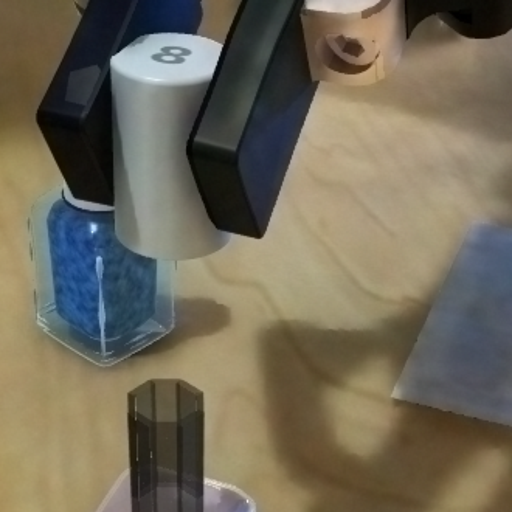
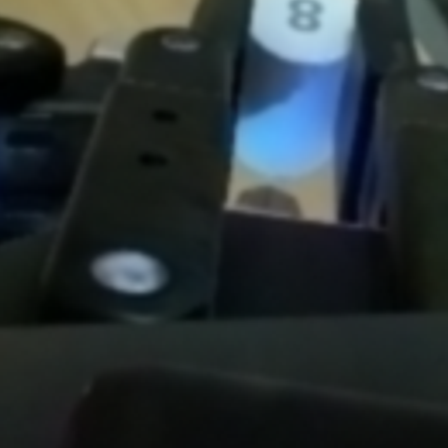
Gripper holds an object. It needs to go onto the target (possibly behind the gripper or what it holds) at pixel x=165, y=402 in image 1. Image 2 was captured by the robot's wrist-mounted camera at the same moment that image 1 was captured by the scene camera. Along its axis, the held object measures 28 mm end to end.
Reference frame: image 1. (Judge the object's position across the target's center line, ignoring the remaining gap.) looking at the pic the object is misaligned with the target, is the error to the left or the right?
to the right

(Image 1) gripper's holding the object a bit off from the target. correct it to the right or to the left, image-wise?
to the left

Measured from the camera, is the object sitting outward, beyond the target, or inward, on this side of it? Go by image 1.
Outward

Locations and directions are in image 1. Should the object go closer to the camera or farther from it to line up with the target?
Closer

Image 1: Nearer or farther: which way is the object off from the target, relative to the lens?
Farther
